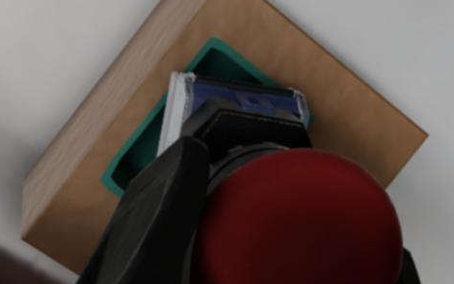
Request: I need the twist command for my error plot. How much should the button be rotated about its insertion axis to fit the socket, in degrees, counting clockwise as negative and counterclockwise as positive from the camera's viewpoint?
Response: -28°
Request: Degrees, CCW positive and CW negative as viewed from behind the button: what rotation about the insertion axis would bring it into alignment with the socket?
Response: -28°
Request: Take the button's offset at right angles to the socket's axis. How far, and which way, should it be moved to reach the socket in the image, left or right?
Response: 1.2 mm left
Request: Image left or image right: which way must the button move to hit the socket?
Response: Image left
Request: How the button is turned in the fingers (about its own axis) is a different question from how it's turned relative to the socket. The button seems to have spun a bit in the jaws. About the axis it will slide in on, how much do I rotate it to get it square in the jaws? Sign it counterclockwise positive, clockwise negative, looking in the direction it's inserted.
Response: -22°
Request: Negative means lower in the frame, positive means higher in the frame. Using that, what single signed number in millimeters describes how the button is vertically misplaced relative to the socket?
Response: +1.4 mm
